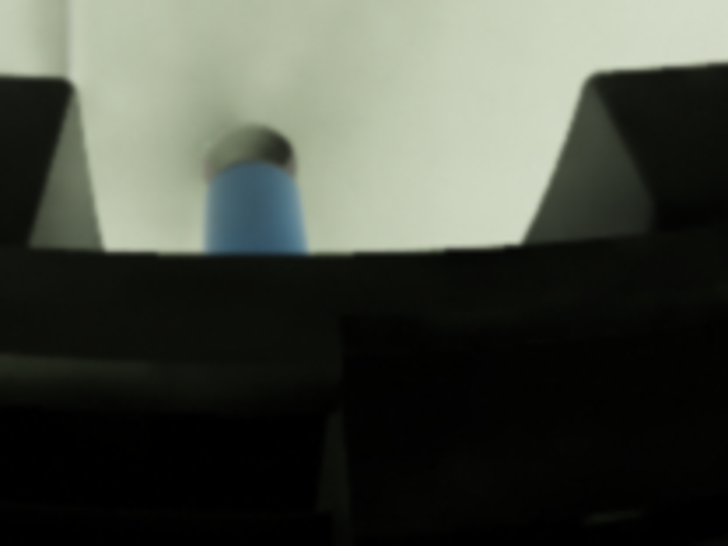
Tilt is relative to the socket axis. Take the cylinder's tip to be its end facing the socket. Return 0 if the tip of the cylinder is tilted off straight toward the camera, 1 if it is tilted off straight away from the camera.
0
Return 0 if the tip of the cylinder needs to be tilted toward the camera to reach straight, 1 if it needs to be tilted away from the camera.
1
